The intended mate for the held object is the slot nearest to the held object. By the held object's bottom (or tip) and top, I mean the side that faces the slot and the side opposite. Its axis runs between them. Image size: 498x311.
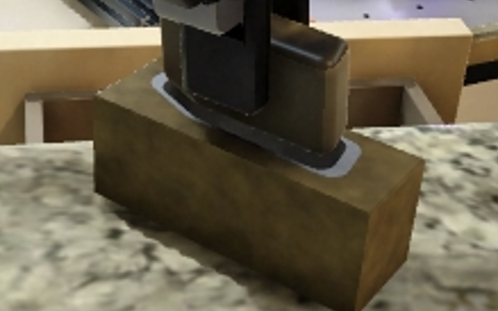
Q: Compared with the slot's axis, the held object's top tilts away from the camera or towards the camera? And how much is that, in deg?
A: Towards, 6 degrees

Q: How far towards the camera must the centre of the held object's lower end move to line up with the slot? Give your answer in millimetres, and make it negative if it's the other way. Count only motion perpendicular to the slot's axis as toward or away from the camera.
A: -0.4

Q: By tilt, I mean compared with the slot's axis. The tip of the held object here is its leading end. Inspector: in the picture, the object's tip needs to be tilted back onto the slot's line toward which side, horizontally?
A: Left

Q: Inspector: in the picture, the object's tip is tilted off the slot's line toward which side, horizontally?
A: Right

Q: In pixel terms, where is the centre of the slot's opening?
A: (246, 120)

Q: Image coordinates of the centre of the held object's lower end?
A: (247, 111)

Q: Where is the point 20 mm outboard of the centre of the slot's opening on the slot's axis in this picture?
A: (251, 51)

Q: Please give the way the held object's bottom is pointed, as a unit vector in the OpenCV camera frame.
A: [0.04, 0.79, 0.61]

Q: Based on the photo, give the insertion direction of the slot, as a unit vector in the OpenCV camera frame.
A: [-0.05, 0.84, 0.53]

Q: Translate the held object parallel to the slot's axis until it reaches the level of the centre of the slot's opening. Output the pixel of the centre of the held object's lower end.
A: (246, 121)
